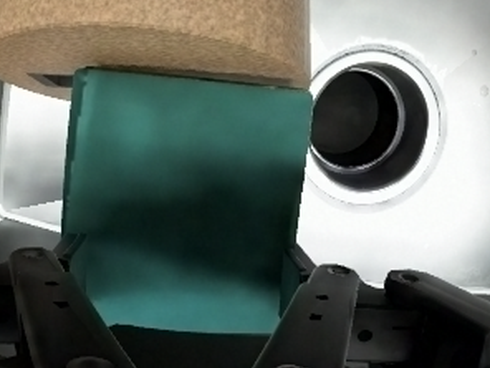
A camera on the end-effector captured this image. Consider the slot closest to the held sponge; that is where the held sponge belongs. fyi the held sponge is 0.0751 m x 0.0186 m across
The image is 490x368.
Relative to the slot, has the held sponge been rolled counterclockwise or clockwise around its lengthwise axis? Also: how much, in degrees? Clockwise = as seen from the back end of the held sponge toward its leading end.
Clockwise, 1°
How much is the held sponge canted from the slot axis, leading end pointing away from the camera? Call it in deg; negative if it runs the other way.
-9
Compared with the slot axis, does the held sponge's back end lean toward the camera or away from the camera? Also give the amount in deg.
Away, 9°
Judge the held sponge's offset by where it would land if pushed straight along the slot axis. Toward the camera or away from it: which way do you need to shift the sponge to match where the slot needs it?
Away
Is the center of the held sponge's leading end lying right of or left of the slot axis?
Right
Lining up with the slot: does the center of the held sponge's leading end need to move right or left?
Left
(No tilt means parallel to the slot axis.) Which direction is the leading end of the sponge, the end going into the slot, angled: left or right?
right
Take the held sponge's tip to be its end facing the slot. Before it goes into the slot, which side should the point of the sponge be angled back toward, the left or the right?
It should be angled back toward the left.
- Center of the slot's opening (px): [142, 84]
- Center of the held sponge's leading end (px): [196, 77]
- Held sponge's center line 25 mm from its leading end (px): [188, 155]
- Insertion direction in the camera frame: [0.06, -0.98, 0.16]
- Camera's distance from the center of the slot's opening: 16.7 cm
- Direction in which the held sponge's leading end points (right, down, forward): [0.10, -0.99, 0.01]
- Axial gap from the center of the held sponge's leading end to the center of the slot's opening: 2.9 mm
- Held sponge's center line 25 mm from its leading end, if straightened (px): [191, 156]
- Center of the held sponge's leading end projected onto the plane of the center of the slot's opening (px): [197, 68]
